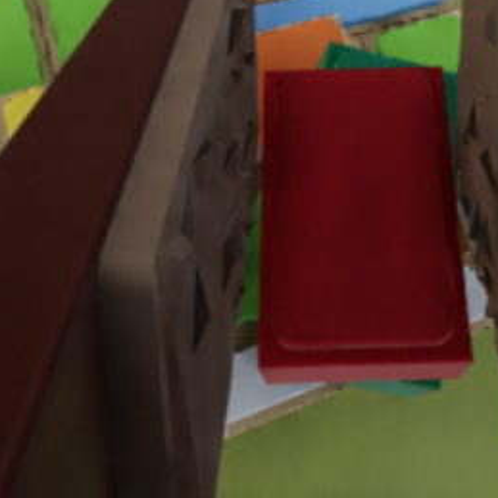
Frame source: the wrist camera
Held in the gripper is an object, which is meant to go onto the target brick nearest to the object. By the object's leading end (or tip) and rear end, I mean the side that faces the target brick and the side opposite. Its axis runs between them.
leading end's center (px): x=357, y=234
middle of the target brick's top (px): x=385, y=193
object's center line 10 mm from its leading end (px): x=359, y=200
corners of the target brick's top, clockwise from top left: x=340, y=43, x=463, y=73, x=438, y=372, x=289, y=341
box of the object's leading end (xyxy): [267, 108, 458, 384]
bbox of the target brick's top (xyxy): [289, 43, 463, 372]
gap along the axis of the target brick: 0.0045 m
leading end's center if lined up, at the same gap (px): x=398, y=179
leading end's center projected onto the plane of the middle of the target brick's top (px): x=345, y=246
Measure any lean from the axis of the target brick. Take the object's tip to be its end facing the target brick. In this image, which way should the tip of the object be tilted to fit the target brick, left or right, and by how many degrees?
Left, 12.9 degrees
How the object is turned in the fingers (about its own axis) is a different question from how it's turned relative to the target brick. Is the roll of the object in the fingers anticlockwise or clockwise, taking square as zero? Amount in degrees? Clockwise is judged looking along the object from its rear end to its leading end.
0.9° anticlockwise
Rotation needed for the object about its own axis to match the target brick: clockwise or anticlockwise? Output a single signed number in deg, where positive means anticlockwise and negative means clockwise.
-10.6
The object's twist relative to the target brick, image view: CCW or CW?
CCW
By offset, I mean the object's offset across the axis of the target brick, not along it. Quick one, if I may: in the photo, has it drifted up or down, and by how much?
Down, 5.2 mm
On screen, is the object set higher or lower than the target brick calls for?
lower
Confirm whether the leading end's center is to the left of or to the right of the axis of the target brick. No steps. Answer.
left
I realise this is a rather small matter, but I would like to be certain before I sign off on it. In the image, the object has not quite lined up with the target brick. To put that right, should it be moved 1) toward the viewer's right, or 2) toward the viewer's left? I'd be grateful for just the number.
1
